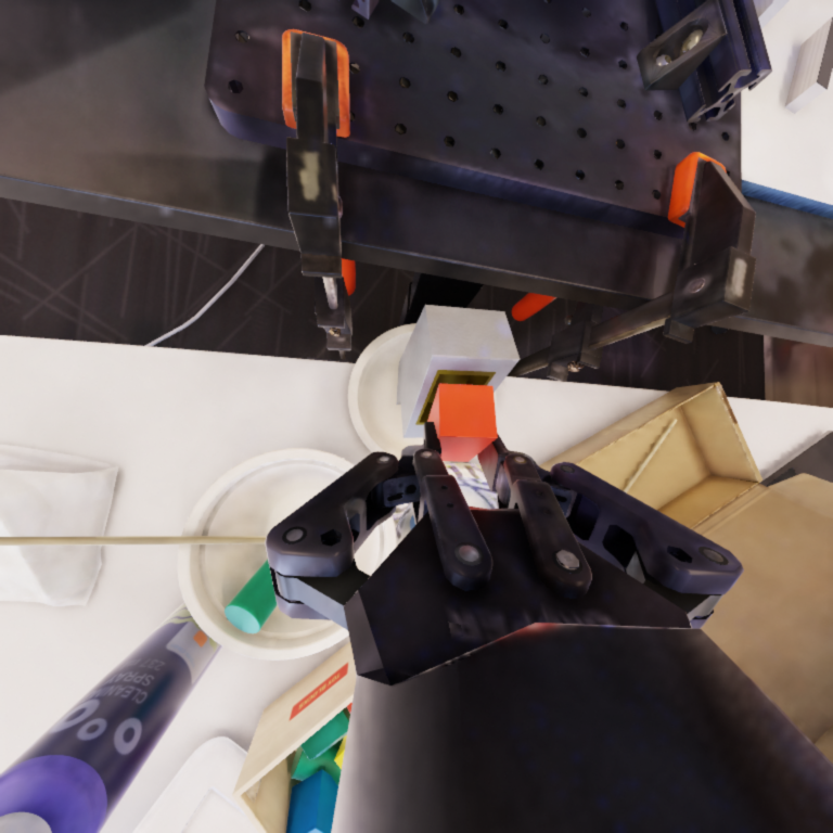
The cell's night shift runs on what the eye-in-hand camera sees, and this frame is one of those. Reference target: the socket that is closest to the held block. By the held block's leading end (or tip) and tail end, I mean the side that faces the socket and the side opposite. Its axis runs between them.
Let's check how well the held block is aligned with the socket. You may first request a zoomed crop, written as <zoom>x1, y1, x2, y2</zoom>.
<zoom>370, 320, 520, 470</zoom>
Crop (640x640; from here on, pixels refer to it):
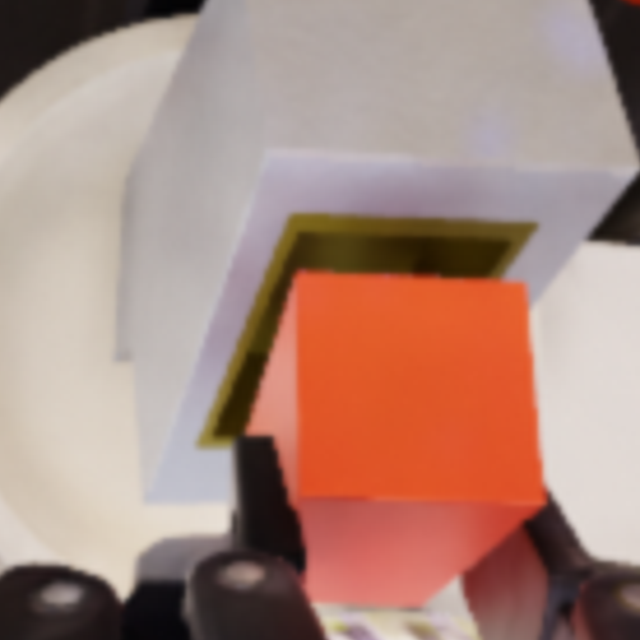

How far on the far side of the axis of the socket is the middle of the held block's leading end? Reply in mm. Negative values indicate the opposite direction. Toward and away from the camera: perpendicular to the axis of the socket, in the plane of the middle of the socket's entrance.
-8

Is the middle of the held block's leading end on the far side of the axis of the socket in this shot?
No

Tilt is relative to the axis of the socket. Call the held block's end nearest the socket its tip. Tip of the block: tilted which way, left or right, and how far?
7° to the right

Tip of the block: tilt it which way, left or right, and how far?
7° to the left

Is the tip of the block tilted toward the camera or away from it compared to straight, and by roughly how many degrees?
Toward the camera, 5°

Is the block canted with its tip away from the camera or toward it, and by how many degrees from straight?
Tip toward the camera, 5°

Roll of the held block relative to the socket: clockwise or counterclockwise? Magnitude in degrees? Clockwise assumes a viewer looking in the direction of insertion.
Counterclockwise, 7°

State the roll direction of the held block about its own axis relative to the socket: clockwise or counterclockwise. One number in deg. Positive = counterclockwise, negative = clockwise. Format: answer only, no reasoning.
7
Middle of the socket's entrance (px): (343, 351)
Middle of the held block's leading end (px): (365, 367)
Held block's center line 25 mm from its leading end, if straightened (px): (392, 525)
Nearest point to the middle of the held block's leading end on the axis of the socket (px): (350, 395)
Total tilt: 9°
